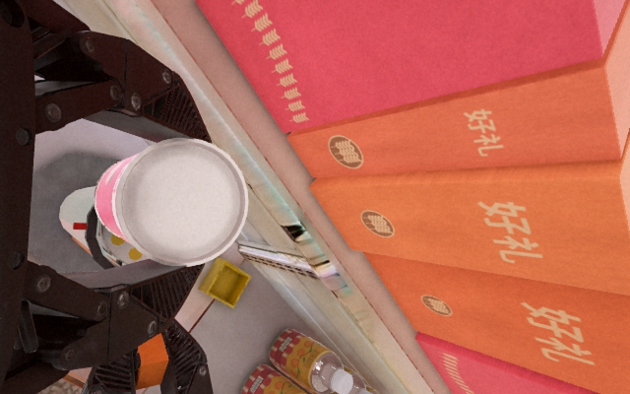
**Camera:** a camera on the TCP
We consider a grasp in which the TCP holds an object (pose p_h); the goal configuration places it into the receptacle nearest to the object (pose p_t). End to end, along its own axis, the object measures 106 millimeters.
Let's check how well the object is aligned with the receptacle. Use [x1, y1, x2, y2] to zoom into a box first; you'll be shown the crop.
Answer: [20, 60, 280, 320]
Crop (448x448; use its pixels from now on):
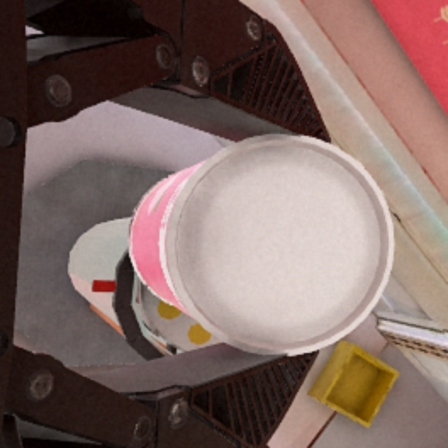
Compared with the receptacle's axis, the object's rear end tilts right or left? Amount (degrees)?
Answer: Left, 3°
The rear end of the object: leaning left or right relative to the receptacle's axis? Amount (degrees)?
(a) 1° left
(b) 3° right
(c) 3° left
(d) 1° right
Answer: c
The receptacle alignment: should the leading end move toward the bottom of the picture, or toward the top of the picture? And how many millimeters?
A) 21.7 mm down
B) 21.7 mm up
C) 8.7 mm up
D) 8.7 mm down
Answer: A
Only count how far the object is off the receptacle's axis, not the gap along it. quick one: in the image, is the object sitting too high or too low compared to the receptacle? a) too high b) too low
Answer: a
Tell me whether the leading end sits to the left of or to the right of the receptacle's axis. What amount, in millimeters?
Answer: Left, 4.5 mm
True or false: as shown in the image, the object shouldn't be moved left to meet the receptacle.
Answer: True
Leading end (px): (213,239)
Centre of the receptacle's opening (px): (223,290)
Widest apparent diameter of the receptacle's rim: 166 px
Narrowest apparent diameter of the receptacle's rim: 152 px
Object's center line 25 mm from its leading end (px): (227,240)
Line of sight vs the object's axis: 11°
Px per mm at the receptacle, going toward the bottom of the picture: 2.3
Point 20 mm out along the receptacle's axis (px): (236,294)
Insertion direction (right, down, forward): [-0.64, 0.00, 0.77]
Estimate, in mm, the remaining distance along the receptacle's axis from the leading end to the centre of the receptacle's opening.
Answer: Hard to tell from this far: probably 0 to 24 mm. A closer look would settle it.
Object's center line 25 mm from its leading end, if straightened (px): (230,240)
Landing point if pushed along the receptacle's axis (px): (211,239)
